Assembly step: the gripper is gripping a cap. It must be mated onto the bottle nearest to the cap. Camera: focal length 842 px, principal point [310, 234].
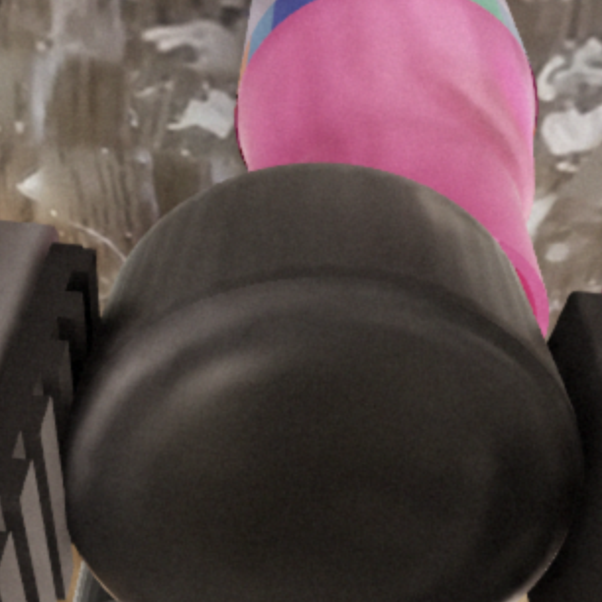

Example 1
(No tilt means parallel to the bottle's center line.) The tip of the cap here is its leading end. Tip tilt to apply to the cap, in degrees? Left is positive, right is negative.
-2°
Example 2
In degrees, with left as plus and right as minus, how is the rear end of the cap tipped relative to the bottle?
-2°
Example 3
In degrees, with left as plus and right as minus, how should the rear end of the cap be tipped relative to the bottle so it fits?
+2°
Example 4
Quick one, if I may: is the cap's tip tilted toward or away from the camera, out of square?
Away
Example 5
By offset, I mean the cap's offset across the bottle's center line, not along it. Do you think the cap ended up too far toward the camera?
Yes
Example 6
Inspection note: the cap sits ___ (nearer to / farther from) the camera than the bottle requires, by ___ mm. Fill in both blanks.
Nearer to, 8.3 mm
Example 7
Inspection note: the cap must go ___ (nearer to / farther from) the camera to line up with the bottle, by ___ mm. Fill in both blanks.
Farther from, 8.3 mm
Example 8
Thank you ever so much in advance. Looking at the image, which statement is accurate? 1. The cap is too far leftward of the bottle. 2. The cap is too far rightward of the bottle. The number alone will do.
1
